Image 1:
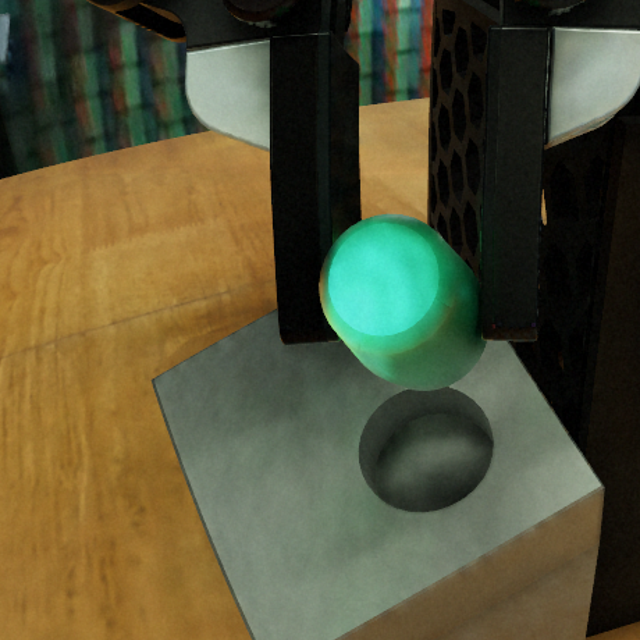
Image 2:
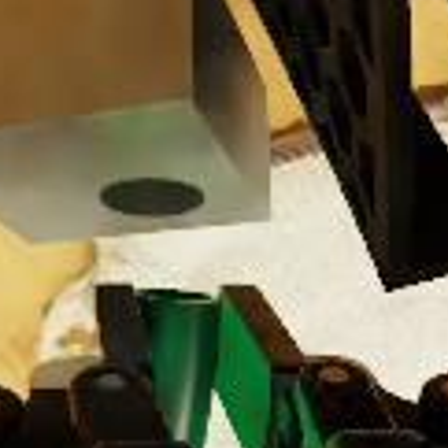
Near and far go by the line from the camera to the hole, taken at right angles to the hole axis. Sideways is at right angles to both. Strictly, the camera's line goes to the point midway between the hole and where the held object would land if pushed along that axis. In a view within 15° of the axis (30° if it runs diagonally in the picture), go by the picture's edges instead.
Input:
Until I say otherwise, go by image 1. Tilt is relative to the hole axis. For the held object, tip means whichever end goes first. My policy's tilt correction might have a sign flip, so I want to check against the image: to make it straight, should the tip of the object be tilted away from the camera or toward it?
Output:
The tip should be tilted toward the camera.

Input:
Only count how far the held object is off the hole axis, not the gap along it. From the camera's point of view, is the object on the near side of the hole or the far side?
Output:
The far side.

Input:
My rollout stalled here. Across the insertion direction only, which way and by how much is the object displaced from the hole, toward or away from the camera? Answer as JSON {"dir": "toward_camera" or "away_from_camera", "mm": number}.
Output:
{"dir": "away_from_camera", "mm": 6.7}

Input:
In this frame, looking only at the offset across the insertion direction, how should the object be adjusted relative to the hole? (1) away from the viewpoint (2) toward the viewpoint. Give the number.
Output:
2

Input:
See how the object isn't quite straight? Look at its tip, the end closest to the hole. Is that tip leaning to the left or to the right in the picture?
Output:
Right

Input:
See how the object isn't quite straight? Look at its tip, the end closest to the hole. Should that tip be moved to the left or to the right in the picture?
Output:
Left

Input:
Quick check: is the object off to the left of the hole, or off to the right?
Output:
It's off to the right.

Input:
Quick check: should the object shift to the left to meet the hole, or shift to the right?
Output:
It should shift to the left.
